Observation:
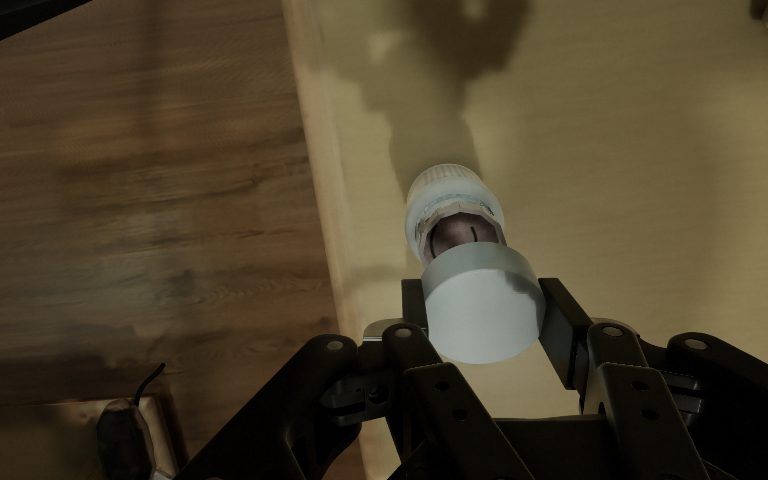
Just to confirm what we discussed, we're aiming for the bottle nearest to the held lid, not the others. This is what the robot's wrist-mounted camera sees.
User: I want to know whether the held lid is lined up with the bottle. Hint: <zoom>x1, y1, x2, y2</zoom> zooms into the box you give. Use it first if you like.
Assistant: <zoom>350, 170, 560, 380</zoom>
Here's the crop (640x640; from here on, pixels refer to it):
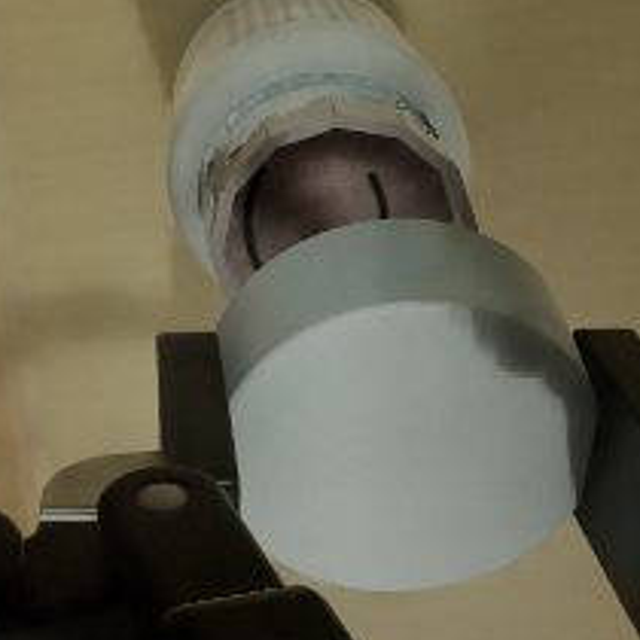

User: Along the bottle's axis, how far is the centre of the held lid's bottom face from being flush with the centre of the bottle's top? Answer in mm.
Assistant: 30 mm

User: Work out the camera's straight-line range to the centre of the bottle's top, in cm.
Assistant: 20.2 cm

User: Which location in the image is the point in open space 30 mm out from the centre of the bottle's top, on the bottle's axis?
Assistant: (368, 319)

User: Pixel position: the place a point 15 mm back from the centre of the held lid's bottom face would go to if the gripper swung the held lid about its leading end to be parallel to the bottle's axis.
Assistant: (403, 420)

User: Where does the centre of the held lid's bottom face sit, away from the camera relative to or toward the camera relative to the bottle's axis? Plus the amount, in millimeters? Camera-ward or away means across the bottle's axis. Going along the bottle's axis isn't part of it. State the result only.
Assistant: Away, 7 mm

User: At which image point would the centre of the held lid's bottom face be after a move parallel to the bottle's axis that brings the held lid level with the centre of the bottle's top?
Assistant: (359, 285)

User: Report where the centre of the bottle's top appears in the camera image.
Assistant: (344, 242)

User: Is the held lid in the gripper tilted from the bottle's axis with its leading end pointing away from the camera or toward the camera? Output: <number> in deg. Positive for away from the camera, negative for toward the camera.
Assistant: -15

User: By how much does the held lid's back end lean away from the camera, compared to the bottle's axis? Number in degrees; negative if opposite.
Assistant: 15
